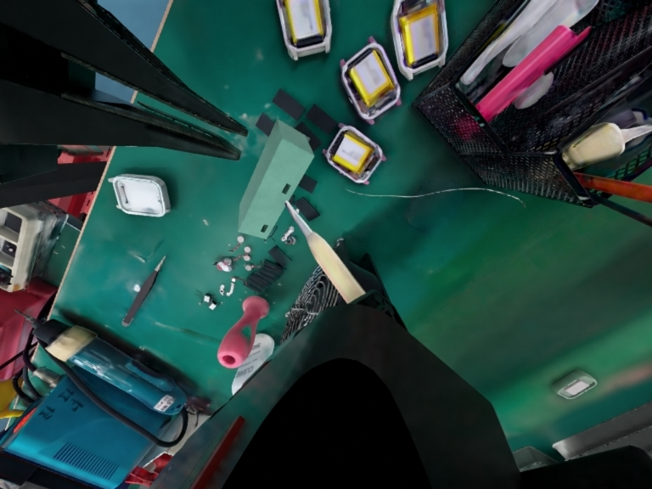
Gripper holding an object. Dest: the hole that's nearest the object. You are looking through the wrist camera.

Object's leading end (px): (285, 202)
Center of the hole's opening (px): (286, 189)
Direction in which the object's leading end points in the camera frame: [-0.54, -0.71, 0.44]
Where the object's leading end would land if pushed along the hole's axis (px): (285, 198)
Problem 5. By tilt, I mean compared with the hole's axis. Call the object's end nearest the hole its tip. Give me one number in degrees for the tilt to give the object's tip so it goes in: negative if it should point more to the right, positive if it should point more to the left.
-19.4°
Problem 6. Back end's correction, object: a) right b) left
b
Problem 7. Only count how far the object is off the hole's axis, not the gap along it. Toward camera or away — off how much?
6.4 mm away from the camera.
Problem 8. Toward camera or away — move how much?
6.4 mm toward the camera.
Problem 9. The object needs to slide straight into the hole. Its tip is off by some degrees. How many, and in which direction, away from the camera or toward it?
11.7 degrees, toward the camera.
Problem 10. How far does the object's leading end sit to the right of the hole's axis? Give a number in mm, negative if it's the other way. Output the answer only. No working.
-1.8
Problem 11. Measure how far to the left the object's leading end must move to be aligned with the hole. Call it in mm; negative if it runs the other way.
-1.8
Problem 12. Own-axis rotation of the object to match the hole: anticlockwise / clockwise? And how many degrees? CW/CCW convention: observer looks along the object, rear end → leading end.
Unclear from this view: somewhere between 3.0 degrees clockwise and 30.0 degrees anticlockwise. A closer look or another angle would help.
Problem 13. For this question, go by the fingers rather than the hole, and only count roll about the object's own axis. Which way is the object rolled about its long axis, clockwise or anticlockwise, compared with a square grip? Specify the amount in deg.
Can't tell exactly from this view: probably between 21.0 degrees clockwise and 12.0 degrees anticlockwise. I'd look again from closer, or from another side.
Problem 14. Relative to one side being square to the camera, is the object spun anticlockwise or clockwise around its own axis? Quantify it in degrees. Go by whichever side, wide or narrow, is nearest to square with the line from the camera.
Unclear from this view: probably between 22.0 degrees anticlockwise and 54.0 degrees anticlockwise. A closer look or another angle would help.
